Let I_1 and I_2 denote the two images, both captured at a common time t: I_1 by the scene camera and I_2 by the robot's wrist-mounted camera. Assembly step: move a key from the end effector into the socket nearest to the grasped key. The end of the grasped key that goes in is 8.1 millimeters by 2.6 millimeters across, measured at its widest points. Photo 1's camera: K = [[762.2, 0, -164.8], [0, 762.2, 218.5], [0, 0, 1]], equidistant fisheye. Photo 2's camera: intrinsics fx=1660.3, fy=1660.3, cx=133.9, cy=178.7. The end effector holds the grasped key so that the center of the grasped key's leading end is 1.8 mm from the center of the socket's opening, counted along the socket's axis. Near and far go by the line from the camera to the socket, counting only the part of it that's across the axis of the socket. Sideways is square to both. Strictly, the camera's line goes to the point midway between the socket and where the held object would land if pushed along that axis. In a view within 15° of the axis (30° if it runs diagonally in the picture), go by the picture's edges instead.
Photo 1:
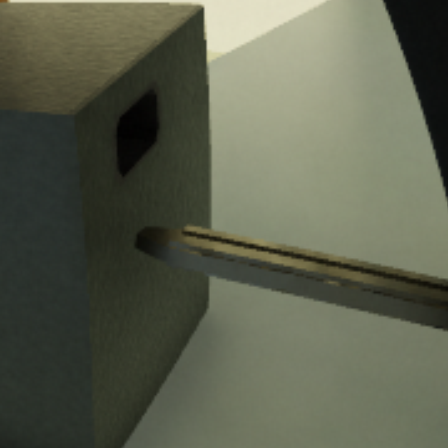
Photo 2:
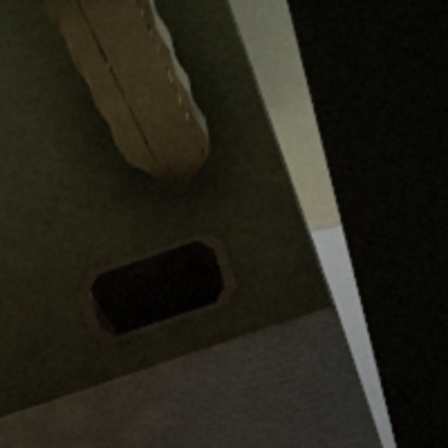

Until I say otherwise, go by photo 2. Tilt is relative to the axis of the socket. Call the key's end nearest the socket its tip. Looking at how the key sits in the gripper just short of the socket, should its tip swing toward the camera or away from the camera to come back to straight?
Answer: Its tip should swing 2° away from the camera.

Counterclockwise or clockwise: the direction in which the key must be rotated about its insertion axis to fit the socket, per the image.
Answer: counterclockwise

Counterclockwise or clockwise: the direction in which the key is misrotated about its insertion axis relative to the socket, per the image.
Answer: clockwise

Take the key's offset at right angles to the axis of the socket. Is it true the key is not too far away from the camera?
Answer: No
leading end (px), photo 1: [140, 237]
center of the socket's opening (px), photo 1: [138, 130]
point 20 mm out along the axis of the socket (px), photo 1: [328, 153]
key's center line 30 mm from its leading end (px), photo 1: [427, 299]
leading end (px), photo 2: [179, 172]
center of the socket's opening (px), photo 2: [156, 288]
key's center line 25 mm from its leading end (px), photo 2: [108, 20]
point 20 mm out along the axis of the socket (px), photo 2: [101, 190]
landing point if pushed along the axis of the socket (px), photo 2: [183, 180]
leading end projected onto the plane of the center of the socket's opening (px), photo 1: [124, 234]

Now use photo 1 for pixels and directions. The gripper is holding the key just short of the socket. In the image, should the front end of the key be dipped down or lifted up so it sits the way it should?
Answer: down
